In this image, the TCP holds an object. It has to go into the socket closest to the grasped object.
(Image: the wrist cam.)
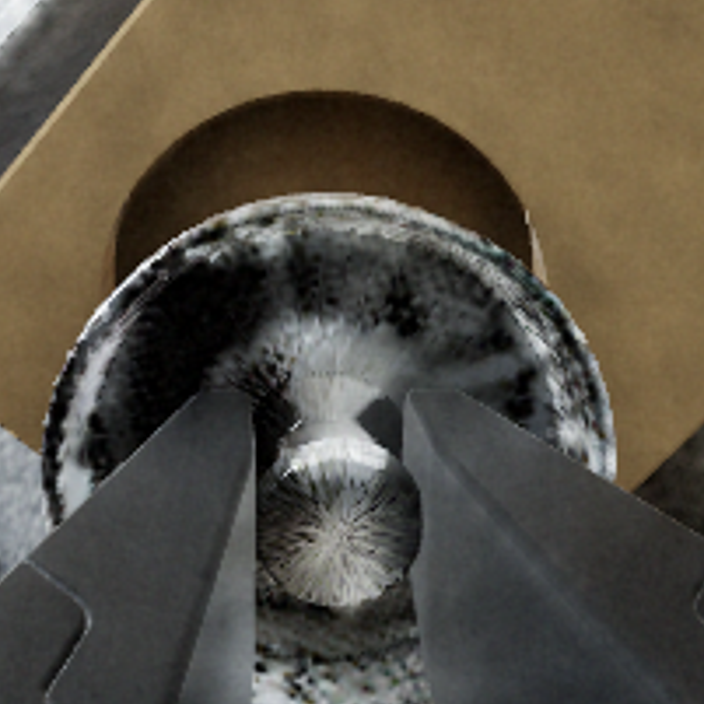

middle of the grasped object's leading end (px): [321, 437]
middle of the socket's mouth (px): [321, 310]
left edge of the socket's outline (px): [98, 304]
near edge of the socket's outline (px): [325, 89]
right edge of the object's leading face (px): [576, 436]
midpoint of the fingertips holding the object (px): [312, 454]
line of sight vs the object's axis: 24°
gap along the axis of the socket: 30 mm
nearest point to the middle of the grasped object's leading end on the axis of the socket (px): [317, 435]
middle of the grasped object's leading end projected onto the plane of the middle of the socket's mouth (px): [323, 311]
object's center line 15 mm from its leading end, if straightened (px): [319, 528]
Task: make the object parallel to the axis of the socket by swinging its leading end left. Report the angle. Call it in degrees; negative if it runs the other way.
-5
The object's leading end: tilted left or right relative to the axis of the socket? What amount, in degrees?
left, 5°
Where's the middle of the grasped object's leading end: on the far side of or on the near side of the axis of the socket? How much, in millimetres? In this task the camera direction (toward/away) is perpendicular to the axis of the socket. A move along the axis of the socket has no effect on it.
0 mm
